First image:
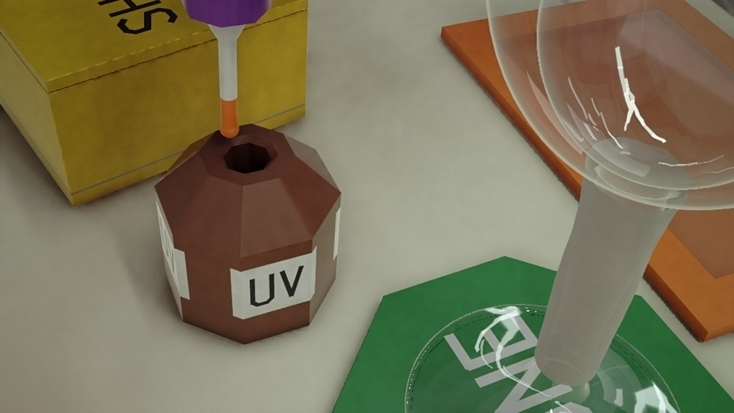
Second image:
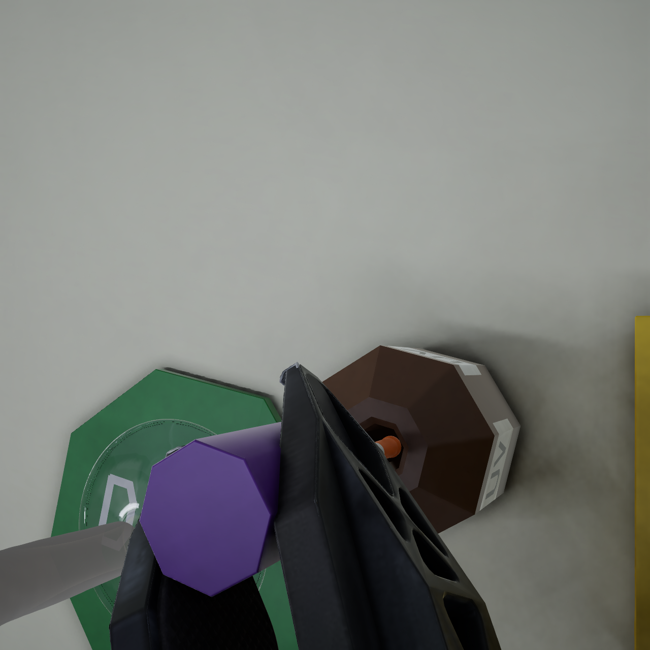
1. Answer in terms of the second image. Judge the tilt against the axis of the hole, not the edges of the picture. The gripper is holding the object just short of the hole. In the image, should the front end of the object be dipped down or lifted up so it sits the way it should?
down
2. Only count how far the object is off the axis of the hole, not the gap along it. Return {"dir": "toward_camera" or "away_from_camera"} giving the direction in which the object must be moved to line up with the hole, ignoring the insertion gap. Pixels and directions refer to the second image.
{"dir": "away_from_camera"}
